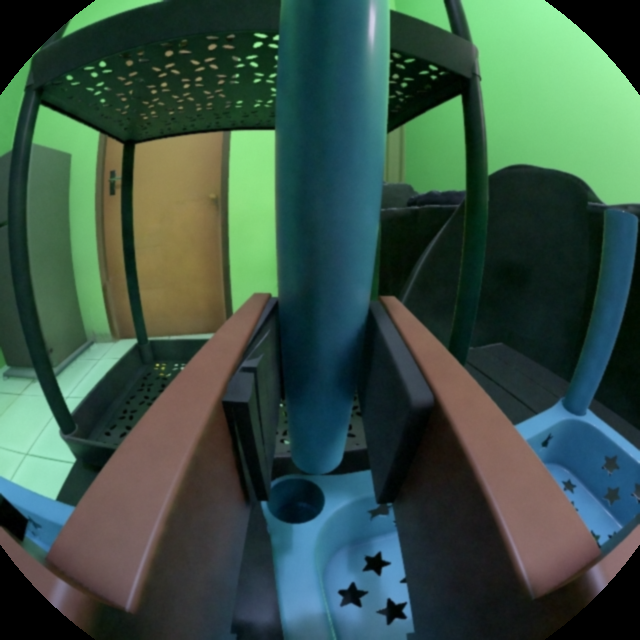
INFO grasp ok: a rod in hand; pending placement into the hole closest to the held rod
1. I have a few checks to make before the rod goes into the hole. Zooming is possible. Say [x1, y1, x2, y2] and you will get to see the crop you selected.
[180, 290, 480, 590]
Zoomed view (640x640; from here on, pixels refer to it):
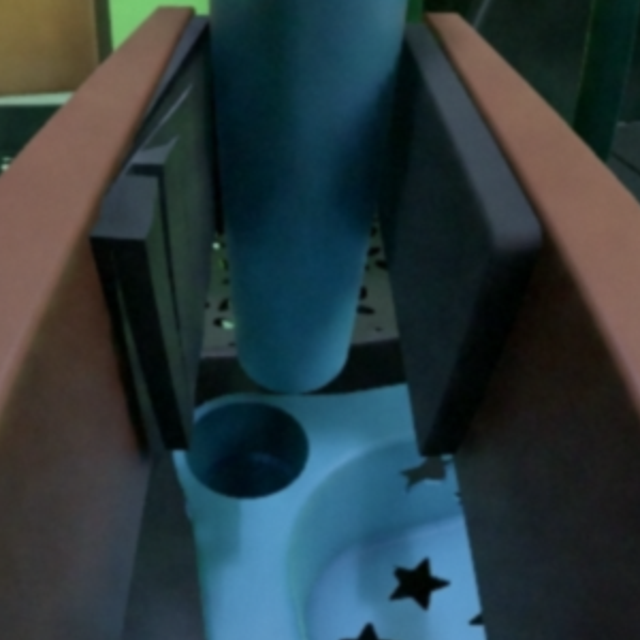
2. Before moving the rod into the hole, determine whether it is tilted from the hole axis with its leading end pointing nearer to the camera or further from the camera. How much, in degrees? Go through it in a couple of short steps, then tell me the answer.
If it were straight, the rod would be seen about 42° from end-on
It's seen about 34° from end-on
Its top leans 42 - 34 = 8° nearer to the camera, so its leading end points further from the camera
Answer: further, 8°
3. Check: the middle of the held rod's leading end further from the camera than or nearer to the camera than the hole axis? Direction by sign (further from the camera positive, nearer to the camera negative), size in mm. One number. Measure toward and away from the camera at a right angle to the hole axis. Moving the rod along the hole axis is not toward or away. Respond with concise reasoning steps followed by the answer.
Leading end at (291, 351), hole at (246, 446)
Gap along the axis ≈ 10.6 mm
Pushed straight in, it lands at (291, 390)
Its miss has a component of 55.7 px further from the camera
Scale that way ≈ 4.7 px/mm
Offset = 55.7 / 4.7 = 11.9 mm
Answer: +11.9
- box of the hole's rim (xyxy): [184, 400, 308, 497]
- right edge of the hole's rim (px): (308, 445)
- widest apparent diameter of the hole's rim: 124 px
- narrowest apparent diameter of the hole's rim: 97 px
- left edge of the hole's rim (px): (184, 444)
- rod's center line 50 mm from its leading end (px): (304, 77)
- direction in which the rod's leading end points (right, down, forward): [-0.03, 0.88, 0.46]
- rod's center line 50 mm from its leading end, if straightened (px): (297, 51)
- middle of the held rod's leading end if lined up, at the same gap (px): (243, 409)
